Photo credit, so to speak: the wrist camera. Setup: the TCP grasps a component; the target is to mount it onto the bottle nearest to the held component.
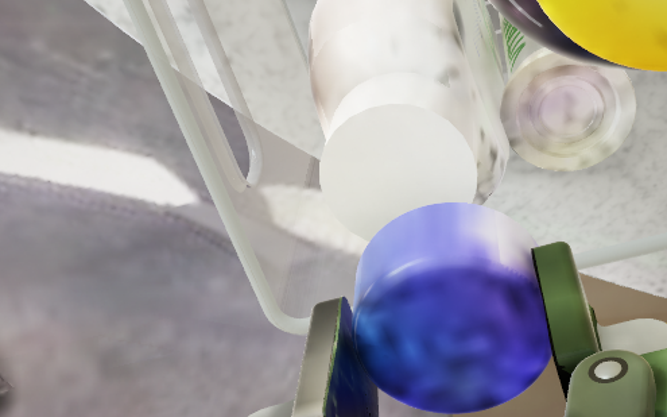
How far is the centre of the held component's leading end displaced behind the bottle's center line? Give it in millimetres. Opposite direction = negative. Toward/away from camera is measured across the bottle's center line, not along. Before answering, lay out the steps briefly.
Leading end at [450, 283], bottle at [398, 178]
Gap along the axis ≈ 29.4 mm
Pushed straight on, it lands at [449, 208]
Its miss has a component of 28.7 px away from the viewer
Scale that way ≈ 3.92 px/mm
Offset = 28.7 / 3.92 = 7.3 mm
=> 7.3

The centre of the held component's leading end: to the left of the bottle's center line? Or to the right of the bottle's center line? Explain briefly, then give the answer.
Leading end at [450, 283], bottle at [398, 178]
Gap along the axis ≈ 29.4 mm
Pushed straight on, it lands at [449, 208]
Its miss has a component of 51.6 px to the right
Scale that way ≈ 4.51 px/mm
Offset = 51.6 / 4.51 = 11.4 mm
=> right

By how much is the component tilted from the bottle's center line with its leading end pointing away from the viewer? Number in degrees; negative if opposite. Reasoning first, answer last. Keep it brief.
Leading end at [450, 283]
10 mm back along its center line: [453, 316]
If it were straight, that would be at [451, 312]
The difference has a component of 4.1 px away from the viewer
At about 4.29 px/mm, that's 4.1 / 4.29 = 1.0 mm
Its back end leans asin(1.0 / 10) = 6° that way, so its leading end points toward the viewer
=> -6

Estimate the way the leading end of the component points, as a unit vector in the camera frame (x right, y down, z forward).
[0.06, -0.55, 0.83]

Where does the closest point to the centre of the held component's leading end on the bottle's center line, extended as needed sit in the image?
[393, 250]
